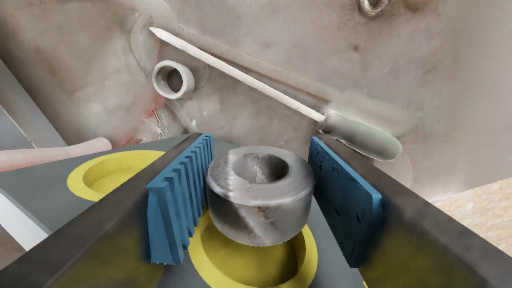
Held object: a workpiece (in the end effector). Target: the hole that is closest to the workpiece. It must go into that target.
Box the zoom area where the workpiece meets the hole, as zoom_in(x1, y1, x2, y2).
zoom_in(130, 98, 320, 288)
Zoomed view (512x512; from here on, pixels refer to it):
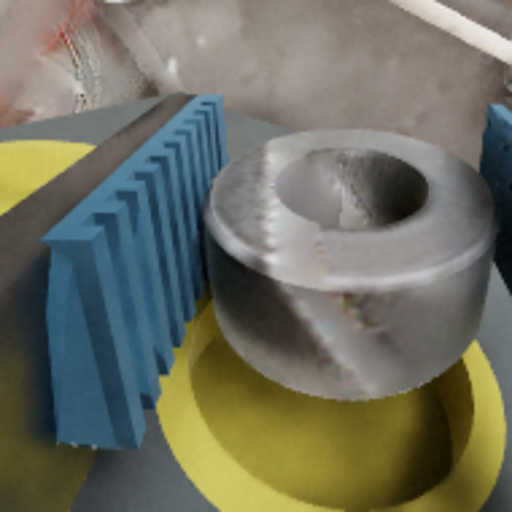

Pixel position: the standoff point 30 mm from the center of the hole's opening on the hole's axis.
[383, 177]

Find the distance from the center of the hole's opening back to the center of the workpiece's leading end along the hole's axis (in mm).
8.2

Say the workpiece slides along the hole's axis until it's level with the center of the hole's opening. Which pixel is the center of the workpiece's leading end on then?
[337, 317]

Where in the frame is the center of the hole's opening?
[335, 348]

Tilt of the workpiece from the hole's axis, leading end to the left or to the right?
right

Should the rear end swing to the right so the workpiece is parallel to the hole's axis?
yes

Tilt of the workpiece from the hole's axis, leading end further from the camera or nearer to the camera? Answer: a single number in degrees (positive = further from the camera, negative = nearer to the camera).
+6

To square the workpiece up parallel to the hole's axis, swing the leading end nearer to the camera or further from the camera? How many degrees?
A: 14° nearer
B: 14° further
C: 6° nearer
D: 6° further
C

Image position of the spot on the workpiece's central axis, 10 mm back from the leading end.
[349, 226]

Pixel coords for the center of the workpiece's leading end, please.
[348, 277]

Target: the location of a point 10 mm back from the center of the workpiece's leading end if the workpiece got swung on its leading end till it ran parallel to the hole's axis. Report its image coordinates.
[362, 225]

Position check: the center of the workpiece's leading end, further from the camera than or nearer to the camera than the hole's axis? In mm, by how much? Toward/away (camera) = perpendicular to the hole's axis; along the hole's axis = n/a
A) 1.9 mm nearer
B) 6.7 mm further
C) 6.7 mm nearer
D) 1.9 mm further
B

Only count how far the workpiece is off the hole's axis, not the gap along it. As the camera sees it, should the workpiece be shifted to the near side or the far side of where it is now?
the near side
